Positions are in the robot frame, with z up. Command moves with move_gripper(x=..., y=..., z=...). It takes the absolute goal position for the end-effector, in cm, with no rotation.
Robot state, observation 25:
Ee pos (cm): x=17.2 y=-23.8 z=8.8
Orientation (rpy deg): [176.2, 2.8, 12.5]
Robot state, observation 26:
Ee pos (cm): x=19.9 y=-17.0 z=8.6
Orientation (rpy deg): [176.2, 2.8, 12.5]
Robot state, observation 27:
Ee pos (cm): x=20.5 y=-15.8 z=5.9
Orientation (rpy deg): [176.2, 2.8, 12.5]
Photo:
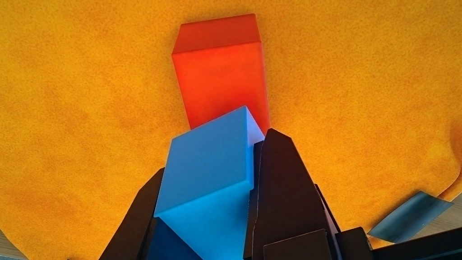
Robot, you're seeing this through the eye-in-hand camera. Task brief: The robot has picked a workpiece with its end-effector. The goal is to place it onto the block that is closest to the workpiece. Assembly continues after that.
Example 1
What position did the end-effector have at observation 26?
x=19.9 y=-17.0 z=8.6
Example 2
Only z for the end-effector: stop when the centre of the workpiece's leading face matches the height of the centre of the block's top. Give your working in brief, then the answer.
Now at x=20.5 y=-15.8 z=5.9
Move by x=0.0 y=0.0 z=-1.8
x: 20.5 + 0.0 = 20.5
y: -15.8 + 0.0 = -15.8
z: 5.9 - 1.8 = 4.1
So: move_gripper(x=20.5, y=-15.8, z=4.1)
